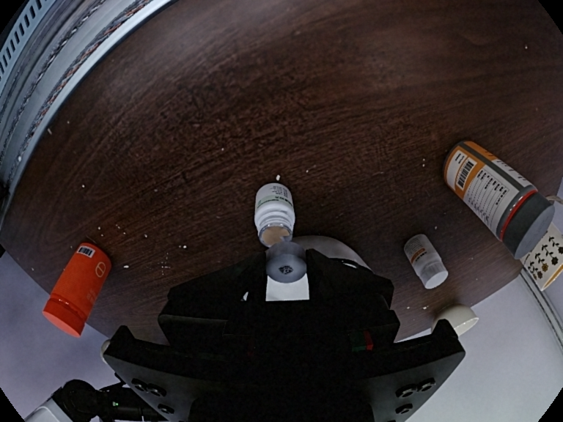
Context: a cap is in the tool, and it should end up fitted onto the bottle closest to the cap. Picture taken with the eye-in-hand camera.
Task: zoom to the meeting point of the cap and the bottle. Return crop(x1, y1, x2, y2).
crop(230, 220, 330, 320)
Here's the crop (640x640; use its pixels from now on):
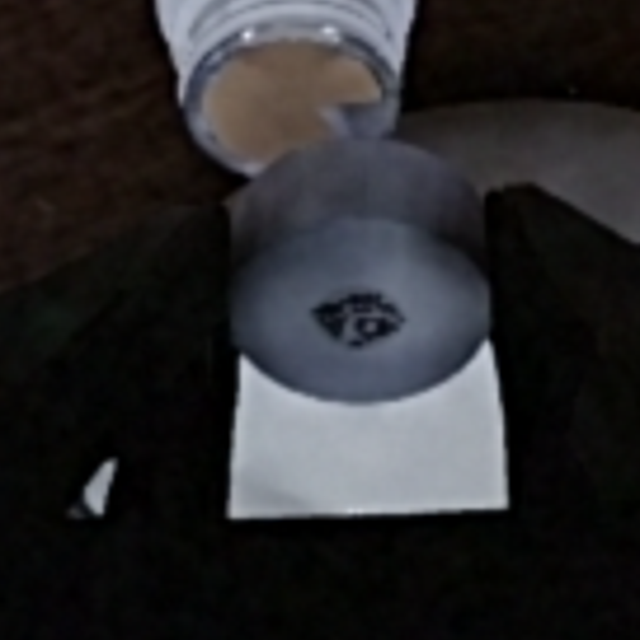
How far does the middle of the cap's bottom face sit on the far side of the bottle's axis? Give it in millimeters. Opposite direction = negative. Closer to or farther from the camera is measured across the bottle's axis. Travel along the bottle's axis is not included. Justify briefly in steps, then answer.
Leading end at (359, 236), bottle at (292, 109)
Gap along the axis ≈ 13.2 mm
Pushed straight on, it lands at (351, 144)
Its miss has a component of 39.6 px further from the camera
Scale that way ≈ 6.86 px/mm
Offset = 39.6 / 6.86 = 5.8 mm
Final answer: +5.8
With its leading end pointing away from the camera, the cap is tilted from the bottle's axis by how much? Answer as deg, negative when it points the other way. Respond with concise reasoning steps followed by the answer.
Leading end at (359, 236)
10 mm back along its center line: (359, 305)
If it were straight, that would be at (367, 313)
The difference has a component of 7.9 px nearer to the camera
At about 6.58 px/mm, that's 7.9 / 6.58 = 1.2 mm
Its tail end leans asin(1.2 / 10) = 7° that way, so its leading end points further from the camera
Final answer: +7
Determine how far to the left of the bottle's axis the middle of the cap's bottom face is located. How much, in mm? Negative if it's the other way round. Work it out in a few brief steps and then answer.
Leading end at (359, 236), bottle at (292, 109)
Gap along the axis ≈ 13.2 mm
Pushed straight on, it lands at (351, 144)
Its miss has a component of 56.1 px to the right
Scale that way ≈ 9.59 px/mm
Offset = 56.1 / 9.59 = 5.8 mm
Final answer: -5.8
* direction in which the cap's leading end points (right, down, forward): [0.02, -0.50, 0.87]
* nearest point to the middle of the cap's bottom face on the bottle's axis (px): (297, 201)
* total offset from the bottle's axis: 8.2 mm
